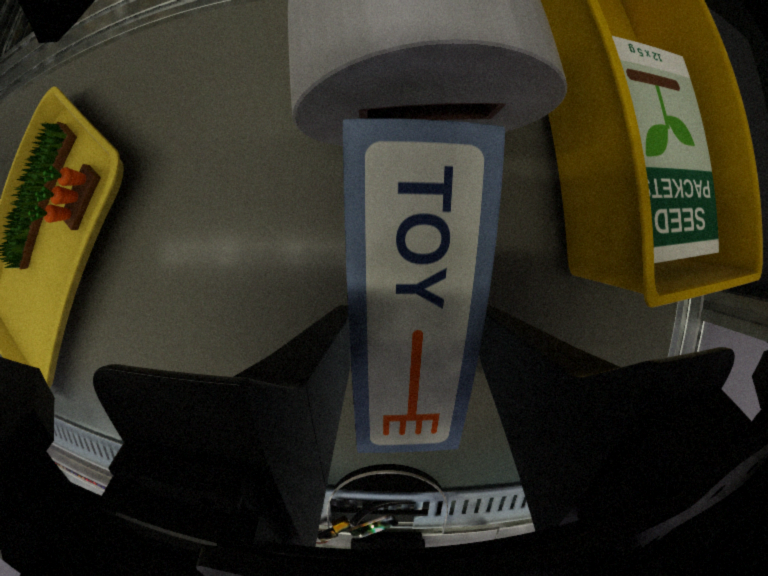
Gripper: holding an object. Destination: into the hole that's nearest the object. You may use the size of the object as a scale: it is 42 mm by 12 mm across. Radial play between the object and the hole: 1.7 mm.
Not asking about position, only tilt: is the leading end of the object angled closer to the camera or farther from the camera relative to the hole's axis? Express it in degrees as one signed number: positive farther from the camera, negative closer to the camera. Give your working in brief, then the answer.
If it were straight, the object would be seen about 71° from end-on
It's seen about 86° from end-on
Its back end leans 86 - 71 = 15° farther from the camera, so its leading end points closer to the camera
=> -15
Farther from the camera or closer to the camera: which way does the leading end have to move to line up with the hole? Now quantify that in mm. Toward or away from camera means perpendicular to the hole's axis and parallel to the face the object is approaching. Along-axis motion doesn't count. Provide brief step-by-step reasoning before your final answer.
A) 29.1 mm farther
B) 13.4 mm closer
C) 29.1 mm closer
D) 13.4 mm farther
Leading end at (423, 120), hole at (431, 112)
Gap along the axis ≈ 12.8 mm
Pushed straight in, it lands at (417, 79)
Its miss has a component of 34.3 px closer to the camera
Scale that way ≈ 1.18 px/mm
Offset = 34.3 / 1.18 = 29.1 mm
=> A
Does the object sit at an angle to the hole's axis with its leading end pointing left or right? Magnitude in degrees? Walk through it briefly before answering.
Leading end at (423, 120)
50 mm back along its center line: (417, 291)
If it were straight, that would be at (445, 306)
The difference has a component of 28.7 px left
At about 3.49 px/mm, that's 28.7 / 3.49 = 8.2 mm
Its back end leans asin(8.2 / 50) = 9° that way, so its leading end points right
=> 9° right
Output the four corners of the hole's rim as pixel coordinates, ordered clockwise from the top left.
(367, 109), (498, 104), (485, 118), (367, 124)
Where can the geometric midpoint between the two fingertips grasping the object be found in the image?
(408, 320)
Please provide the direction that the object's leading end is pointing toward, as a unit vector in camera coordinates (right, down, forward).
[0.01, -0.91, -0.42]
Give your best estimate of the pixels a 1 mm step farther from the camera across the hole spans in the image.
0.9
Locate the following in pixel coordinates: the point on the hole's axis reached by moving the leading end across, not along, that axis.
(436, 146)
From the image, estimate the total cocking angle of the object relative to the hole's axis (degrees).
18
